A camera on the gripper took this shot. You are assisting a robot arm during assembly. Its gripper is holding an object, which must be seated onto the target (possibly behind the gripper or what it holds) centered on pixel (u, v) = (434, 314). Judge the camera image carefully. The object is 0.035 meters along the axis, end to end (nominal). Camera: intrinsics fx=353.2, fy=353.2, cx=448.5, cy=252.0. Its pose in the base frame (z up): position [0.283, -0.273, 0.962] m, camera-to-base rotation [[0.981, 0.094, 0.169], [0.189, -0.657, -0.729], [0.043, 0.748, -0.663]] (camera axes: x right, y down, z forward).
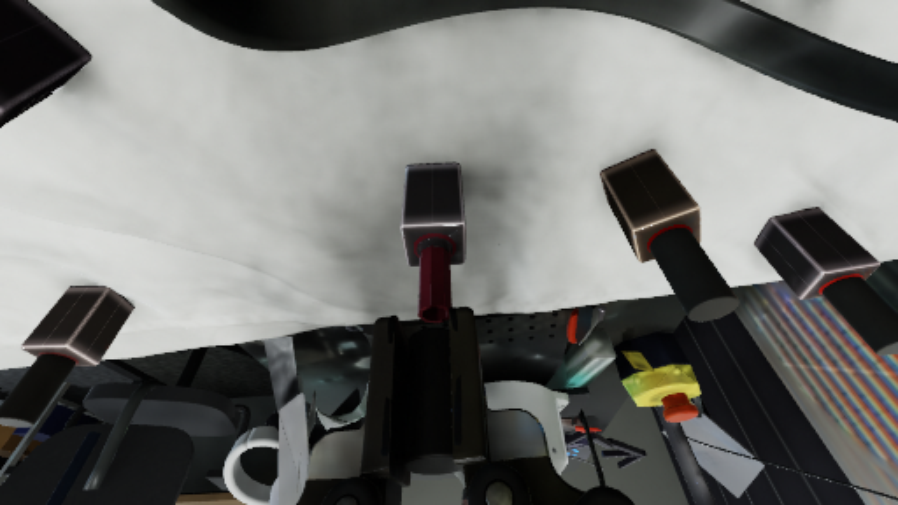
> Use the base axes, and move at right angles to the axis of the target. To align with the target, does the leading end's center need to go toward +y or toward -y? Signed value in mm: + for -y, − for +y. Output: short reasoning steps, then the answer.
Move to the right ≈ 0.3 mm, along [0.99, 0.17, 0.00]
Move further from the camera ≈ 8.4 mm, along [0.17, -0.99, 0.00]
y: 0.3 × 0.17 + 8.4 × -0.99 = -8.3 mm
Final answer: 8.3
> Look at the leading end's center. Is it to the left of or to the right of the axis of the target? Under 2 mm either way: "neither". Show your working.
Leading end at (434,341), target at (434,314)
Gap along the axis ≈ 15.3 mm
Pushed straight on, it lands at (433,301)
Its miss has a component of 0.8 px to the left
Scale that way ≈ 2.82 px/mm
Offset = 0.8 / 2.82 = 0.3 mm
Final answer: neither
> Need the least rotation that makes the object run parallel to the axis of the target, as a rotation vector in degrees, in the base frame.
[4, 1, 0]
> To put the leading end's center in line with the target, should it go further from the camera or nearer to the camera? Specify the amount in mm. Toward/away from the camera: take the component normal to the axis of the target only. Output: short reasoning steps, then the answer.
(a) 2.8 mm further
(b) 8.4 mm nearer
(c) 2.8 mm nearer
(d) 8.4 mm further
Leading end at (434,341), target at (434,314)
Gap along the axis ≈ 15.3 mm
Pushed straight on, it lands at (433,301)
Its miss has a component of 13.0 px nearer to the camera
Scale that way ≈ 1.54 px/mm
Offset = 13.0 / 1.54 = 8.4 mm
Final answer: d
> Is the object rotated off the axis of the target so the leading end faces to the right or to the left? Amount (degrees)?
0 deg
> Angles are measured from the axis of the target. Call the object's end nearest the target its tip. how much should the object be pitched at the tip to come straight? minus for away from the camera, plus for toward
+4°
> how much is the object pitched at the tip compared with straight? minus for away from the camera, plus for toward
-4°
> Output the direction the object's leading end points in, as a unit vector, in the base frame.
[0.01, -0.06, -1.00]
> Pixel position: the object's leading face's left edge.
(407,342)
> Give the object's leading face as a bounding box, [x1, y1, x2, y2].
[407, 327, 461, 355]
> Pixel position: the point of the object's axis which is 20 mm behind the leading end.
(435,405)
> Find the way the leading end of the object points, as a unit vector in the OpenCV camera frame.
[-0.04, -0.70, 0.71]
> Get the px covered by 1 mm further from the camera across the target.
1.5
